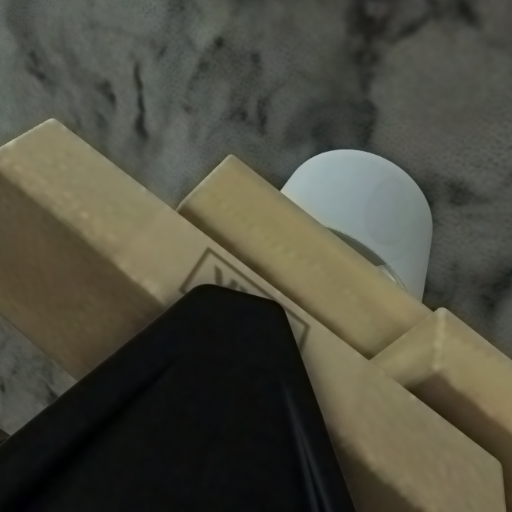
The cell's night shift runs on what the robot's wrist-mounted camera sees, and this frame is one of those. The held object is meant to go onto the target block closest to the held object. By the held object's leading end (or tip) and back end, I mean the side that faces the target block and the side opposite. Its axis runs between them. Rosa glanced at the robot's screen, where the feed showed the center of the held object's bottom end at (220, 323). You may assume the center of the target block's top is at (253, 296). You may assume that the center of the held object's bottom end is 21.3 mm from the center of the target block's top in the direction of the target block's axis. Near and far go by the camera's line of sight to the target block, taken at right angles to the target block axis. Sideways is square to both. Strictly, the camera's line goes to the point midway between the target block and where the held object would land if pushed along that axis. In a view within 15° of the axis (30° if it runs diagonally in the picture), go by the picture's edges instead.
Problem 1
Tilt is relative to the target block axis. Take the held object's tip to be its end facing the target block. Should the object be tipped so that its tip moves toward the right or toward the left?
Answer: Its tip should move toward the right.
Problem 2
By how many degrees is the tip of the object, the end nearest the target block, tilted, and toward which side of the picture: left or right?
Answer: 2.9° to the left
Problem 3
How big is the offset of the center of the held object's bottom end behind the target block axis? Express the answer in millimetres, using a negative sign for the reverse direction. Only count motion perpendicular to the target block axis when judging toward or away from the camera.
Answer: -12
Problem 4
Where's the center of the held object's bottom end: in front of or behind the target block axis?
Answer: in front
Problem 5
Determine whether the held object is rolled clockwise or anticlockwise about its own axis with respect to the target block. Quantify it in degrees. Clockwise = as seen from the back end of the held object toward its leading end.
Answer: anticlockwise, 0.4°
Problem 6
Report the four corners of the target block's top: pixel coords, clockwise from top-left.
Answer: (182, 199), (372, 355), (324, 393), (150, 244)
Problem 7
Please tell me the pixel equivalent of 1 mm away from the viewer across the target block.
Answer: 3.9
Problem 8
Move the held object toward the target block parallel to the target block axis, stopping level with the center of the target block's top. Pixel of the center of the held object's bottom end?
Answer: (268, 247)
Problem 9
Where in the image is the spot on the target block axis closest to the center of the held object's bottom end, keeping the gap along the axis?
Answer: (205, 377)
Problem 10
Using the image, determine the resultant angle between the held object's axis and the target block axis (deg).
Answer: 2.9°
